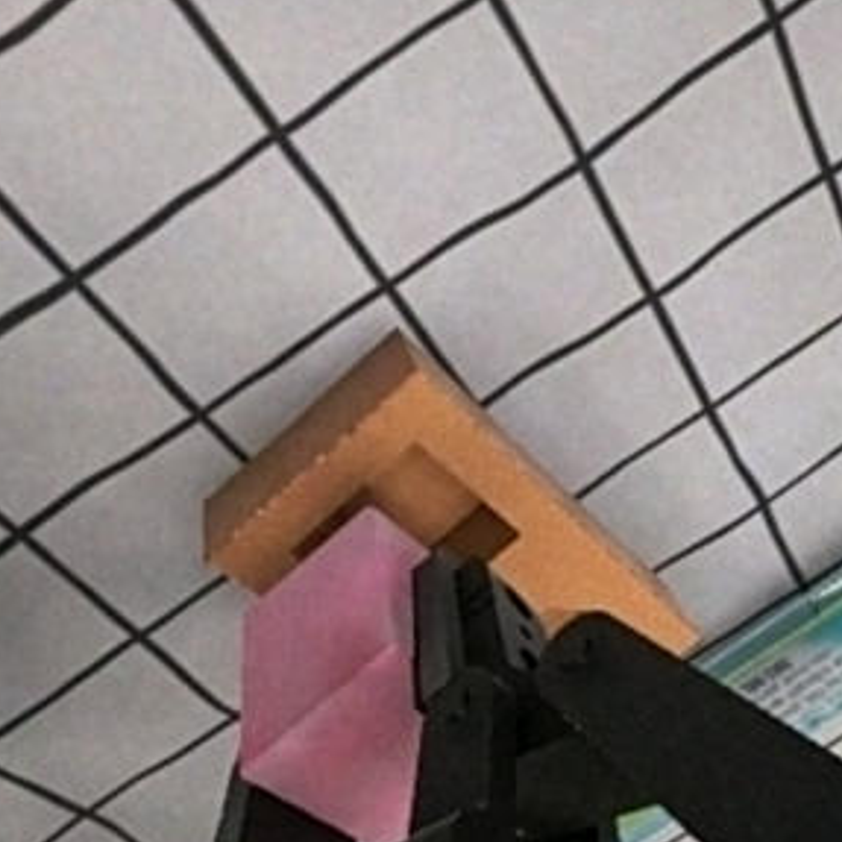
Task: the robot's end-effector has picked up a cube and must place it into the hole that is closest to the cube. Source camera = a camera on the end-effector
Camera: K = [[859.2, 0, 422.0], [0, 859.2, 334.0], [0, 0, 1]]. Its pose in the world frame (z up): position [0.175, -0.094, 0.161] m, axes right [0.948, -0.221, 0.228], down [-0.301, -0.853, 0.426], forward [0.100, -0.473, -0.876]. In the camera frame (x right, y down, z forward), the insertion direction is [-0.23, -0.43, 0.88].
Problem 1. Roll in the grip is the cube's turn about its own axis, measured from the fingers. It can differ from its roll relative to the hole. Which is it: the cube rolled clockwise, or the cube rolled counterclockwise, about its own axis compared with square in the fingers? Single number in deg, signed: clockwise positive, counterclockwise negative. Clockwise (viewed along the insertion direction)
0

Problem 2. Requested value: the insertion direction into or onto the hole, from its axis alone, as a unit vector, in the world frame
[0.00, 0.00, -1.00]

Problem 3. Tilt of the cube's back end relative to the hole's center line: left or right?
Left

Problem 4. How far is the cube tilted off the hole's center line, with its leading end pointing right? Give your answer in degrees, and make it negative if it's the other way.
3

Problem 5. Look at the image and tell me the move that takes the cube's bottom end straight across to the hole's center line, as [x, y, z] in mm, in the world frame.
[11.2, -3.6, 0.0]

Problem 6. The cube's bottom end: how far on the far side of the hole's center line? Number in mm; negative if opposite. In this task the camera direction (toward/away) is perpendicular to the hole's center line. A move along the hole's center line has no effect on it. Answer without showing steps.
-3.3

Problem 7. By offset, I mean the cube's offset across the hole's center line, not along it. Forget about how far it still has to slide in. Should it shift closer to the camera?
No

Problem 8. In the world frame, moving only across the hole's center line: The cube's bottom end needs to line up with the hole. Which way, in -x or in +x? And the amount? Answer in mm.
+x, 11.2 mm
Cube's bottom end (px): (368, 605)
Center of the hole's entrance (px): (408, 543)
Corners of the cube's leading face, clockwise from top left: (238, 613), (369, 501), (490, 598), (367, 696)
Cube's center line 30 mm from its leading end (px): (392, 737)
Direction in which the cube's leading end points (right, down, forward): [-0.18, -0.43, 0.89]
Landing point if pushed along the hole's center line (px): (354, 548)
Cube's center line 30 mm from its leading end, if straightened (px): (400, 736)
